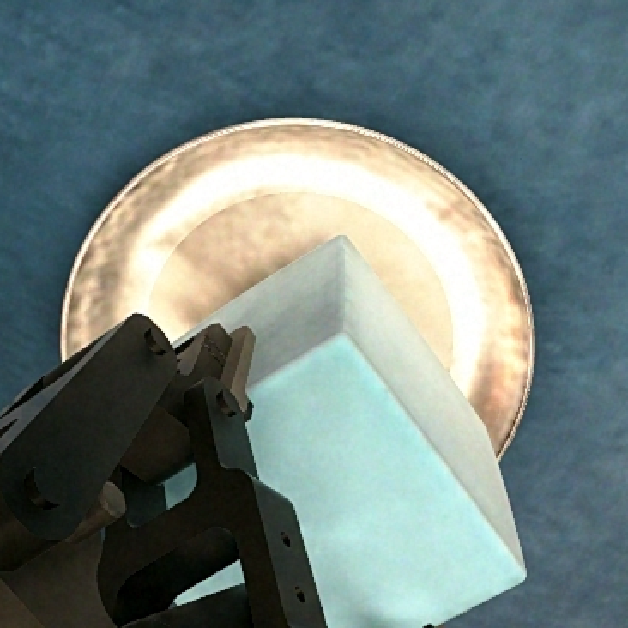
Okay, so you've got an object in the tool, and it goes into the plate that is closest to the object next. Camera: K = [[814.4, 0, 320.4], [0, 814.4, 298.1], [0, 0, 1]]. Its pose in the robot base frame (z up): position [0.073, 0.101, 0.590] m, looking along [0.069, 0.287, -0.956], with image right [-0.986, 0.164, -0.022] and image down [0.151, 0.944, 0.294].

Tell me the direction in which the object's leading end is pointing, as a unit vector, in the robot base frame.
[-0.03, -0.06, -1.00]
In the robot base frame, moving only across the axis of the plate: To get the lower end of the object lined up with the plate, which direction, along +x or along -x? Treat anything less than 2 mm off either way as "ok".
+x
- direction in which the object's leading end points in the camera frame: [0.04, -0.35, 0.94]
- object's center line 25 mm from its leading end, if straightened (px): (311, 432)
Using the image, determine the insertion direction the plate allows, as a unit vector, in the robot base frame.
[0.00, 0.00, -1.00]
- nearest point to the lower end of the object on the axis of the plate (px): (295, 367)
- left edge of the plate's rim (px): (65, 336)
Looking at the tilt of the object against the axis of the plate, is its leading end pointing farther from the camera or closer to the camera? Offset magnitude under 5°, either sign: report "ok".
ok
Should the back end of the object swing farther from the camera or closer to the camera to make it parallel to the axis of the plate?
closer
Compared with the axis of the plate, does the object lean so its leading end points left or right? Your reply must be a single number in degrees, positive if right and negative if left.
1
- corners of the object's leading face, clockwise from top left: (142, 358), (343, 225), (485, 426), (290, 536)
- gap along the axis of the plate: 5.1 mm
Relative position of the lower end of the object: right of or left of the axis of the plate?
right
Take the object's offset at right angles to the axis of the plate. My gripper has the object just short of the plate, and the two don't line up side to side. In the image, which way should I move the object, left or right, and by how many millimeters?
Left, 6.3 mm
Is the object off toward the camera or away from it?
away
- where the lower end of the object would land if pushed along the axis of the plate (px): (314, 385)
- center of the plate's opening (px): (295, 360)
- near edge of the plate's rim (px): (319, 126)
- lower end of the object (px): (314, 392)
